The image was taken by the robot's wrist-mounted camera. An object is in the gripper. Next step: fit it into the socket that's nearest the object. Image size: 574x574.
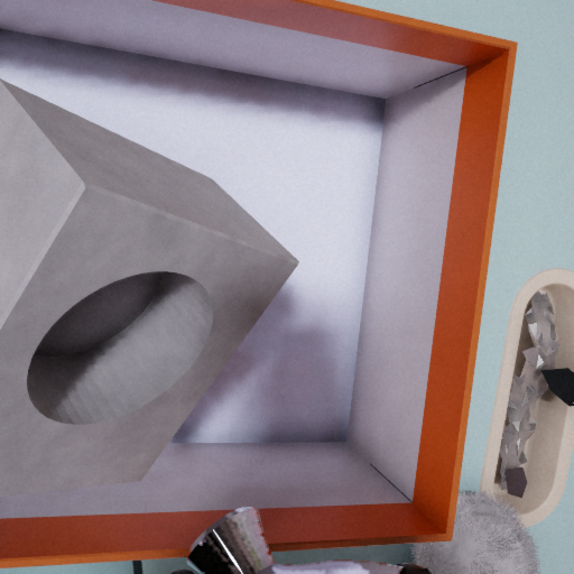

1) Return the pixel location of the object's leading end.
(220, 530)
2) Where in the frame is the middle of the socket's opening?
(128, 352)
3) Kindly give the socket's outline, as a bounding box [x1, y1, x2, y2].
[26, 271, 213, 424]
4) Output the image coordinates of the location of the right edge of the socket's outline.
(210, 298)
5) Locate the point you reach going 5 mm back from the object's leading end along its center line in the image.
(238, 558)
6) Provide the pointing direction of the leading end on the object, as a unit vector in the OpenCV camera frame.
[-0.60, -0.65, 0.47]
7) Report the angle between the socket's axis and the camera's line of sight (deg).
52 degrees
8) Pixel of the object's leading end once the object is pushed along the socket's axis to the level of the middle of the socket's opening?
(117, 375)
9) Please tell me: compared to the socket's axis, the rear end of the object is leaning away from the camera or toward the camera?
Away
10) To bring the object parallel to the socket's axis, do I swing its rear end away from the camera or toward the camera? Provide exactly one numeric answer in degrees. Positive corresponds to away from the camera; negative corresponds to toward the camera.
-5
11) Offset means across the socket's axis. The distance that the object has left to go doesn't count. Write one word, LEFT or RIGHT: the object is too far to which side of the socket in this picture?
LEFT
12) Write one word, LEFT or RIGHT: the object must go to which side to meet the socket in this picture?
RIGHT
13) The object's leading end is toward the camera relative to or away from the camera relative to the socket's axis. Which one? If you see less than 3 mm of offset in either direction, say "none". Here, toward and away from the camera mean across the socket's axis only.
Away
